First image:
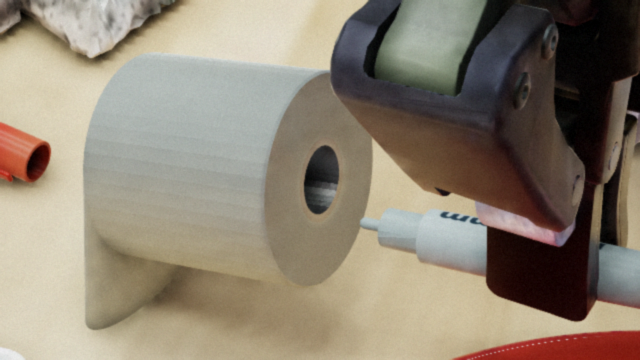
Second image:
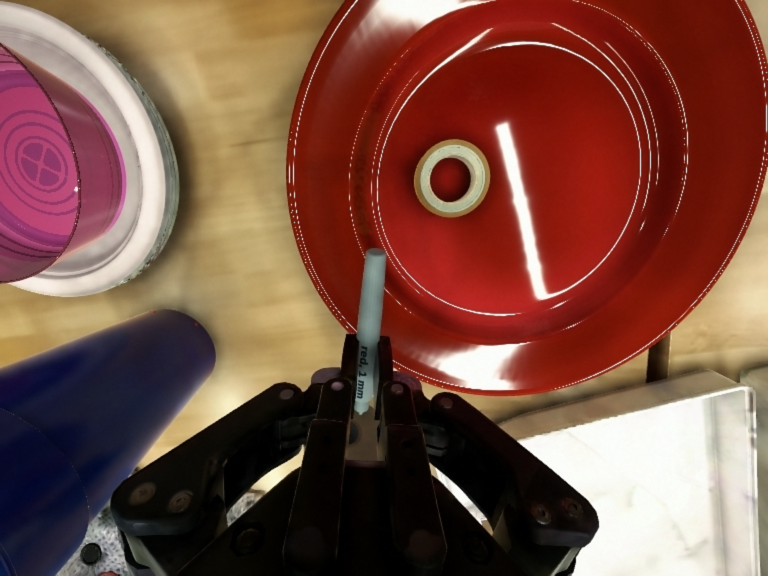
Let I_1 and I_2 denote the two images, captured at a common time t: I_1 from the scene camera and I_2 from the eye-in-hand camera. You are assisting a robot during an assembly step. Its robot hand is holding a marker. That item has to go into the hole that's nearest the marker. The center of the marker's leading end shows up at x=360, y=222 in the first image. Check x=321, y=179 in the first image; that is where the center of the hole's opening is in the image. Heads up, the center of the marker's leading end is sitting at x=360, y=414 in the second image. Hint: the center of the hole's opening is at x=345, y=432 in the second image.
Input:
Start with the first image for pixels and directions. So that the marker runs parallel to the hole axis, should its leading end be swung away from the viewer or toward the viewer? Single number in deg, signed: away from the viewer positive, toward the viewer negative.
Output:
0
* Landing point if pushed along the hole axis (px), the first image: x=308, y=213
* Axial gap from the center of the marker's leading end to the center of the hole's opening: 13 mm
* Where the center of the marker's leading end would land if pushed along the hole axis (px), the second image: x=359, y=427
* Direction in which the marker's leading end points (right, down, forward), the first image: [-0.86, -0.17, 0.48]
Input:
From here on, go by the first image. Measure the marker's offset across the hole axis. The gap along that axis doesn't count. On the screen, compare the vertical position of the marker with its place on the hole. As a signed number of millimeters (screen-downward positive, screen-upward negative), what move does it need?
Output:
-8 mm
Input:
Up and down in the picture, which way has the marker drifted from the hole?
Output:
Down
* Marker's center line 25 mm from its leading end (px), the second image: x=363, y=383
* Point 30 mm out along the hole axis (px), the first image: x=442, y=197
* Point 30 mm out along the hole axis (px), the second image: x=346, y=399
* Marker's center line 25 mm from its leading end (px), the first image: x=464, y=243
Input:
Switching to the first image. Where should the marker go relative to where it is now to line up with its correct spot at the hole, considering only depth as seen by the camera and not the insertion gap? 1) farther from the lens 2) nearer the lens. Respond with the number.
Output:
1
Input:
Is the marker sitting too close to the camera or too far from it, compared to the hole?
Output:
Too close
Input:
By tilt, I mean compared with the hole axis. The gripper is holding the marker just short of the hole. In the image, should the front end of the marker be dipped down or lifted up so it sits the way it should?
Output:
down
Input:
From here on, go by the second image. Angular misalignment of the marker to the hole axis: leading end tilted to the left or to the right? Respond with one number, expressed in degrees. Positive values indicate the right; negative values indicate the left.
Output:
-1
